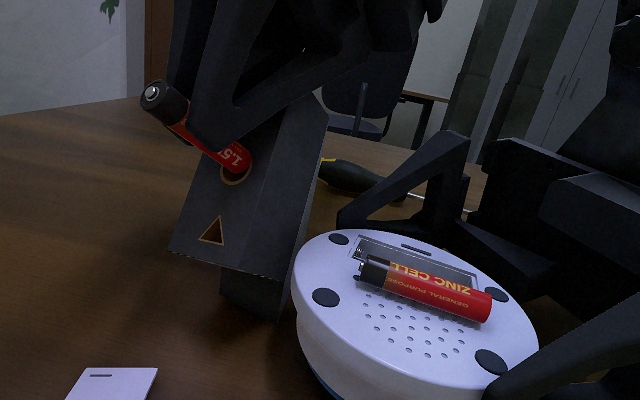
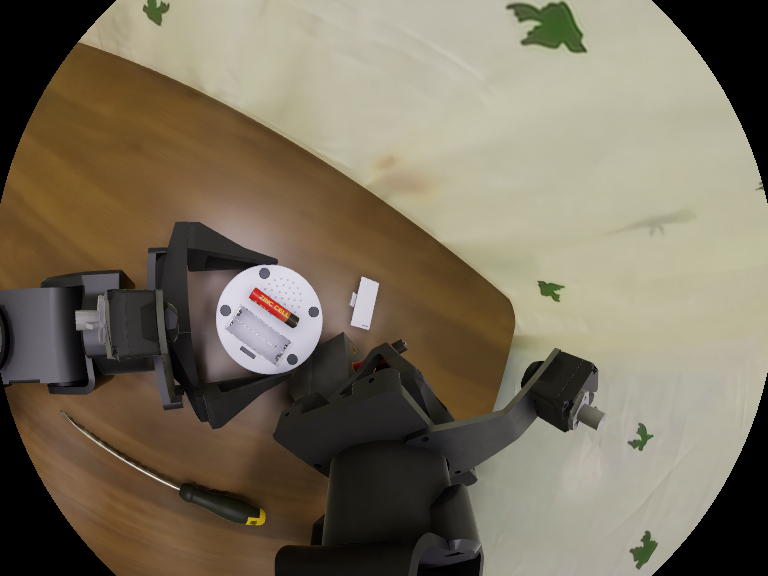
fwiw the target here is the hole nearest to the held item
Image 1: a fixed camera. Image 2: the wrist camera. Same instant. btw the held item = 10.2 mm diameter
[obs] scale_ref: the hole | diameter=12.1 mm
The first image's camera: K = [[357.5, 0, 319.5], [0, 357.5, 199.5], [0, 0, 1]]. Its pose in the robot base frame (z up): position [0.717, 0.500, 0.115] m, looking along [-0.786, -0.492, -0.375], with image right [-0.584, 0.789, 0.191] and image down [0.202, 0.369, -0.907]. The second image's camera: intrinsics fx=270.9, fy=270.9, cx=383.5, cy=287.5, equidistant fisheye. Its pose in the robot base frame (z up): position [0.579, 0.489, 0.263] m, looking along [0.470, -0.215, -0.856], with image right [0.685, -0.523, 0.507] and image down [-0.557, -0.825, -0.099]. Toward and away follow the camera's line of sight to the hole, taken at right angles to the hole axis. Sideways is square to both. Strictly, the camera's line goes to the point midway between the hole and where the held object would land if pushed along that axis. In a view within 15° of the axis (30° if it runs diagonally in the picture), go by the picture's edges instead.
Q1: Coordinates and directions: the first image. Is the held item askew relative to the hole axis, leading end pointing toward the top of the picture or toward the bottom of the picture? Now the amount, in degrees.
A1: 1° down

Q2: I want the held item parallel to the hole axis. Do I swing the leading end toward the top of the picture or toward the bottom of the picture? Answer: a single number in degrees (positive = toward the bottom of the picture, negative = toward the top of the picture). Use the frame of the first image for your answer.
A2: -1

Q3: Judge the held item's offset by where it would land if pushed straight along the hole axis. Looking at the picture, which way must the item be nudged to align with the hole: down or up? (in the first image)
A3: Down

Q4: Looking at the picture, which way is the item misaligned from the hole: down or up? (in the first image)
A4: Up
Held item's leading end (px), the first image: (240, 161)
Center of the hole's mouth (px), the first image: (235, 167)
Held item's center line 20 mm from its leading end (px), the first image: (206, 135)
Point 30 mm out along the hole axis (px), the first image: (179, 127)
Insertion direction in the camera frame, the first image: [0.38, 0.33, 0.86]
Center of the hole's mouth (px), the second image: (357, 369)
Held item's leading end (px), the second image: (356, 370)
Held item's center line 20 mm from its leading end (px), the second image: (378, 358)
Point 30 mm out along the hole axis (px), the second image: (389, 352)
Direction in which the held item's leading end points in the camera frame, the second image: [-0.85, 0.52, 0.09]
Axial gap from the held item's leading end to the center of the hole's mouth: 0.4 mm
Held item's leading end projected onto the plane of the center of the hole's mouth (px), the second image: (356, 370)
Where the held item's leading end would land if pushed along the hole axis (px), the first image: (241, 162)

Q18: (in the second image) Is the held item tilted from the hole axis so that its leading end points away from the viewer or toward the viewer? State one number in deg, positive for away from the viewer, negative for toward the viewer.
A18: 1

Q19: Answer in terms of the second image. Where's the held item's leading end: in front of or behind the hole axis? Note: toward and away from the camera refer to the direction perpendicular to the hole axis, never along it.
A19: In front
